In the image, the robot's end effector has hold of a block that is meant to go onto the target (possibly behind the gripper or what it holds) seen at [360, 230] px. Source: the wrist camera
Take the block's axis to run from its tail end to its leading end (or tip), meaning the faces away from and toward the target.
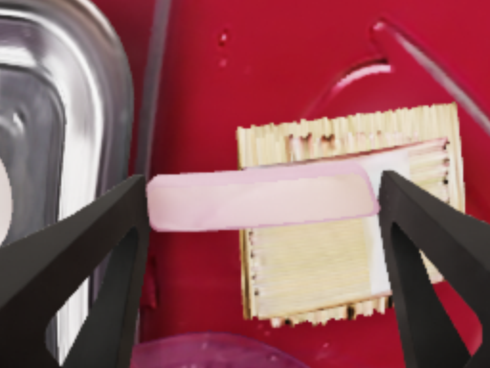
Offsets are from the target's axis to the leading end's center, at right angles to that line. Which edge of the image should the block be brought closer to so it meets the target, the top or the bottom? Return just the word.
bottom

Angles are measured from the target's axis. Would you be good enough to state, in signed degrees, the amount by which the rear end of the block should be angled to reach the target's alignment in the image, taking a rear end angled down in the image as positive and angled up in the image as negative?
-10°

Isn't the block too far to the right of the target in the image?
No

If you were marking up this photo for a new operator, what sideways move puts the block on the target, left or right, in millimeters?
Right, 32.7 mm

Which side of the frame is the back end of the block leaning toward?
Left

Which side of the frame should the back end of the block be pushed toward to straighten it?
Right
